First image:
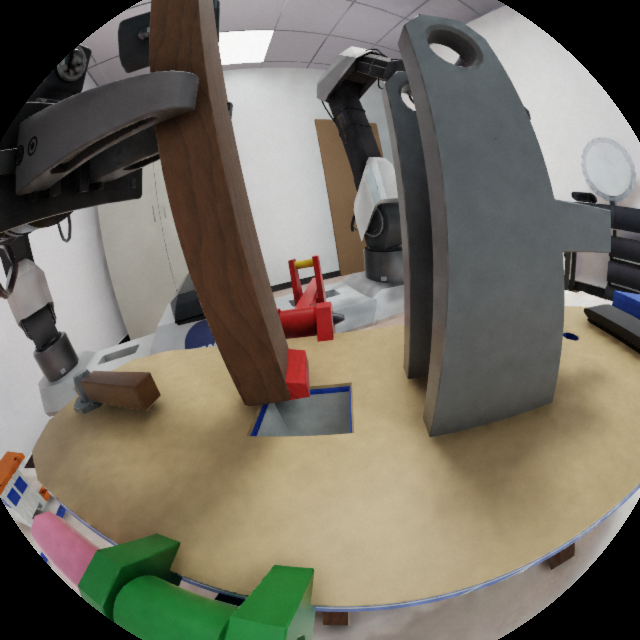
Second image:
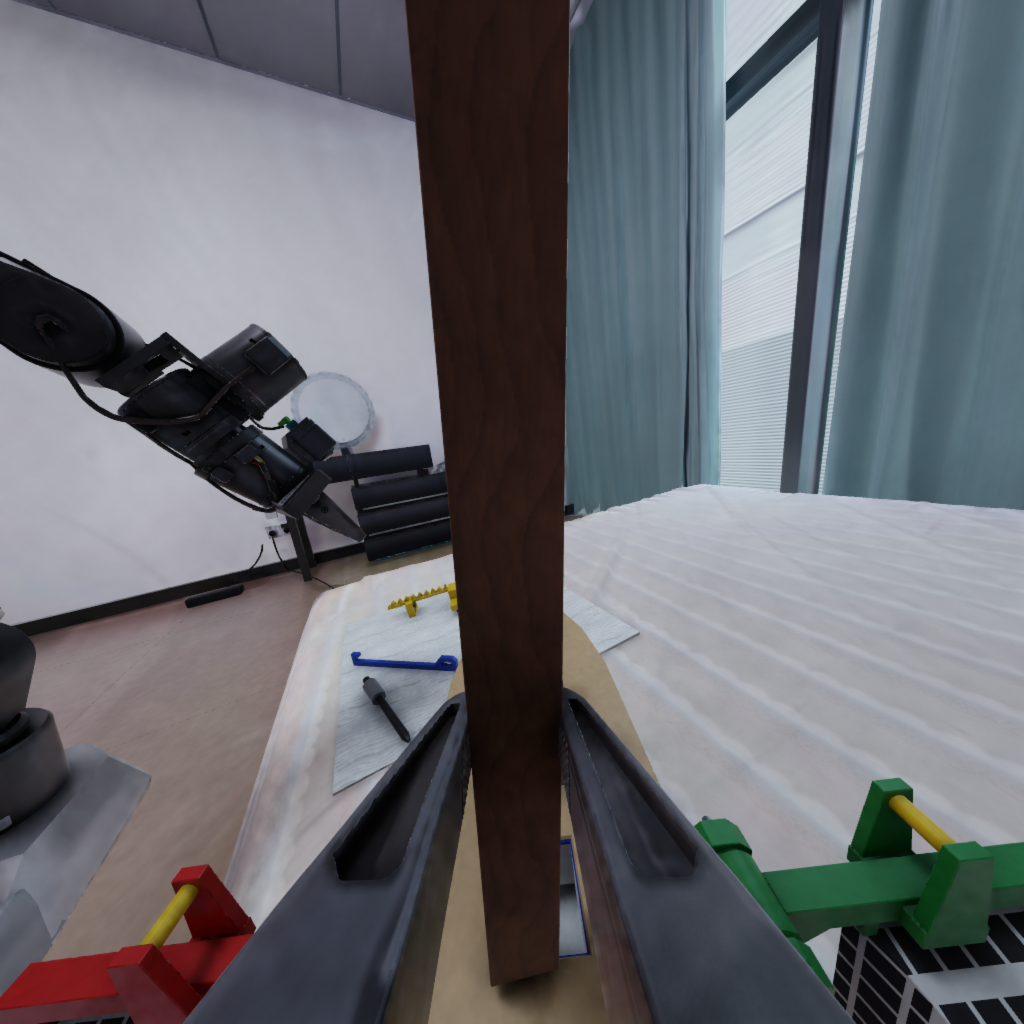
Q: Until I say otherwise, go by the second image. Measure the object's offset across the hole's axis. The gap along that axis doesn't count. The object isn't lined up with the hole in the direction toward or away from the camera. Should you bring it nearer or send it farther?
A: Farther
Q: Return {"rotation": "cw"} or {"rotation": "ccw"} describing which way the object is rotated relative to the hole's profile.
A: {"rotation": "ccw"}
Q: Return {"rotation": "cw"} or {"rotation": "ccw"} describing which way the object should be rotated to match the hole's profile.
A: {"rotation": "cw"}
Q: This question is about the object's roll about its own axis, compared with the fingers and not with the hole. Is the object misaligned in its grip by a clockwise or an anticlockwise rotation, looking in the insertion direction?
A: Anticlockwise
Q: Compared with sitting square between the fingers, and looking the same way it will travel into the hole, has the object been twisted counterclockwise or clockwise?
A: counterclockwise
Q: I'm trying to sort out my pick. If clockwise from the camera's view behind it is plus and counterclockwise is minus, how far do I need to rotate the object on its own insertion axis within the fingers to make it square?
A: 8°
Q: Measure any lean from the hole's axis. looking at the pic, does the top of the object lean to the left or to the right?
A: right
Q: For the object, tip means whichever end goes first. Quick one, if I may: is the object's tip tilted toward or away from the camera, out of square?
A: Away
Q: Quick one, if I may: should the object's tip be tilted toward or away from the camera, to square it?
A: Toward
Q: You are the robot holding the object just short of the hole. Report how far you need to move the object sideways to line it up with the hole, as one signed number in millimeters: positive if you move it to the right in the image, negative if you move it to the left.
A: +12.3 mm
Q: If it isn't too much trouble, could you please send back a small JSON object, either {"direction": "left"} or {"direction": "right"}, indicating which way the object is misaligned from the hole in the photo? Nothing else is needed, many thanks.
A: {"direction": "left"}
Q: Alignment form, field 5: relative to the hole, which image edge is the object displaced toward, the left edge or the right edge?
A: Left edge
